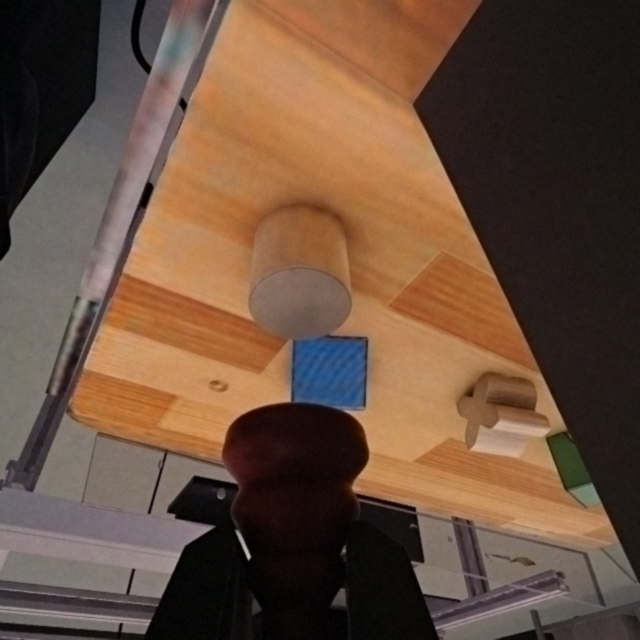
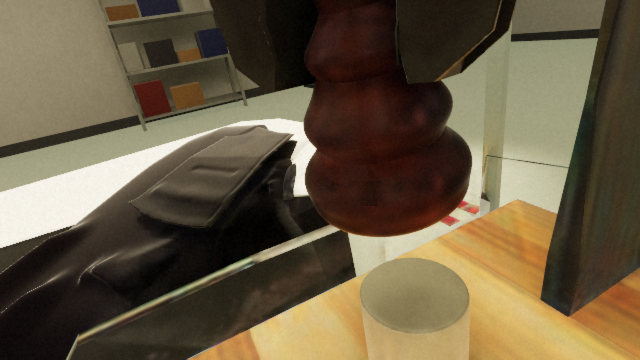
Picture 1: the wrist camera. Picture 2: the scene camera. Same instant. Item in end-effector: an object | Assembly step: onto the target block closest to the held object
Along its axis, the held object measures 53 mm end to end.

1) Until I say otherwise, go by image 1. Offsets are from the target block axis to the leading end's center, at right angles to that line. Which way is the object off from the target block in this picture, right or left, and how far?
Left, 0.9 mm
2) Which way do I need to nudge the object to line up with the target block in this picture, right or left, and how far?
Right, 0.9 mm
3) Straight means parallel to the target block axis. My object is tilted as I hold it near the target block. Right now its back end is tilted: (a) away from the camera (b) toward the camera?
a
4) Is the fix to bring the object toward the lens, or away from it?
Toward the lens, 7.0 mm.
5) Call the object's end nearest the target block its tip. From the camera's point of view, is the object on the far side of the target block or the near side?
The far side
